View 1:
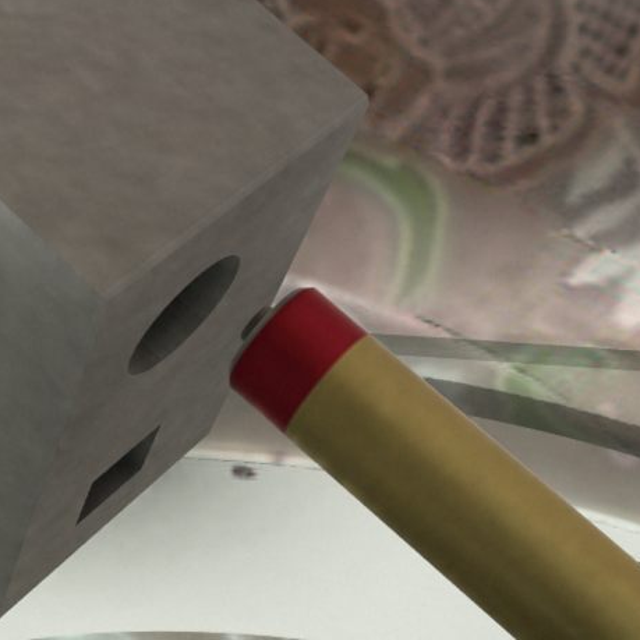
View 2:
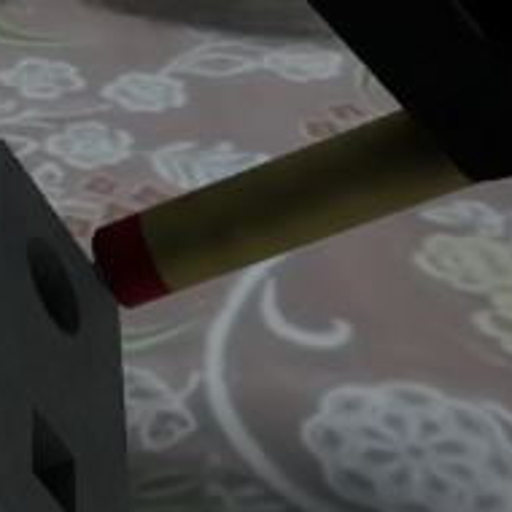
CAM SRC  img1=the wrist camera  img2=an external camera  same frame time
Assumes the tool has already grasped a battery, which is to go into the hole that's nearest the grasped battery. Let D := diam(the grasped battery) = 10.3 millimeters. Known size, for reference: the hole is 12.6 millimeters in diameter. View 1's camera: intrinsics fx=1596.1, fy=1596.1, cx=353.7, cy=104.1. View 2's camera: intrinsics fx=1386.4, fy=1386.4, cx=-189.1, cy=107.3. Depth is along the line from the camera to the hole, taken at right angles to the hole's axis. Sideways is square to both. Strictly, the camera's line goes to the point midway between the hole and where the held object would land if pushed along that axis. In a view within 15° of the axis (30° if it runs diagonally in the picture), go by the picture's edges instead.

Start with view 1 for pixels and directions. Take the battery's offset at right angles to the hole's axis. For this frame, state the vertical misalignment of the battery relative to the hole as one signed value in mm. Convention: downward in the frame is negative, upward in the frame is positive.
+3.4 mm
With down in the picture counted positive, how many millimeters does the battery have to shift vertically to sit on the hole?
3.4 mm
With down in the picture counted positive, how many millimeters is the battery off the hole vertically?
-3.4 mm
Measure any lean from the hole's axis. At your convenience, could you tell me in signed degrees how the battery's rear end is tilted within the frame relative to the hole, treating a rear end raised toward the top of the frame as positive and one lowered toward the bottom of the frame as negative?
+2°
